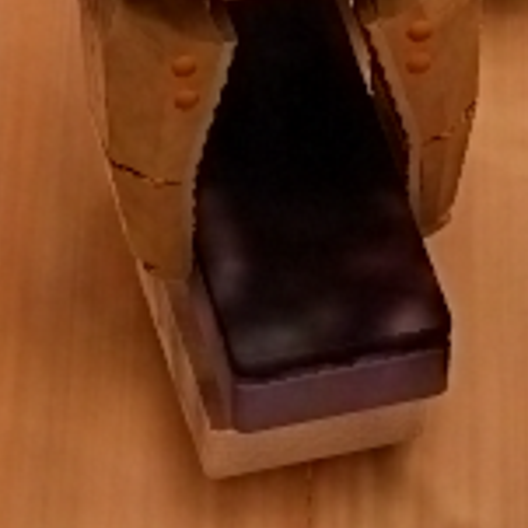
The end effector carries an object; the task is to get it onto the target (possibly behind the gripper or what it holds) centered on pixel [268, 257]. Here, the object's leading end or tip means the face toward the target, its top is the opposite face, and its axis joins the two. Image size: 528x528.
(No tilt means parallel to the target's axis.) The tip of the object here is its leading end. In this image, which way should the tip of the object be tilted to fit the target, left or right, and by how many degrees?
Left, 3 degrees

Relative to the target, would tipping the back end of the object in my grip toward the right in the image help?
Yes

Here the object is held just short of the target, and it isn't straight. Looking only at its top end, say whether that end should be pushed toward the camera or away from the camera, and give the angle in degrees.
Toward the camera, 3°

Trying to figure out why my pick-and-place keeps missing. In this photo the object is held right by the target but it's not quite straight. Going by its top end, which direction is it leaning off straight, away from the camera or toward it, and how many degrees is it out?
Away from the camera, 3°

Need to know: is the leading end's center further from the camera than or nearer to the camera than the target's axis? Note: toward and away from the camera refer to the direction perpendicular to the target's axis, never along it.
nearer

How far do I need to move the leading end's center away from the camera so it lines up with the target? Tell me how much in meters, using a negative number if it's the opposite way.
0.003

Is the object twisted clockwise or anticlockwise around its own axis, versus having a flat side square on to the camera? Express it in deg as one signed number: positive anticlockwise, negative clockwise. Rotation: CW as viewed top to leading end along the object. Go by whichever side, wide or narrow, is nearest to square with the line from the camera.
15

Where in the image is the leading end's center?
(283, 240)

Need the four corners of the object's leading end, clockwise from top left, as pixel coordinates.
(125, 93), (328, 55), (450, 396), (235, 439)

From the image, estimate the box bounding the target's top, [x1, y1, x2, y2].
[108, 90, 434, 435]

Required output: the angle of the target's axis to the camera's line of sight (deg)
37°

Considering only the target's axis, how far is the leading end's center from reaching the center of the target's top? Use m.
0.013 m
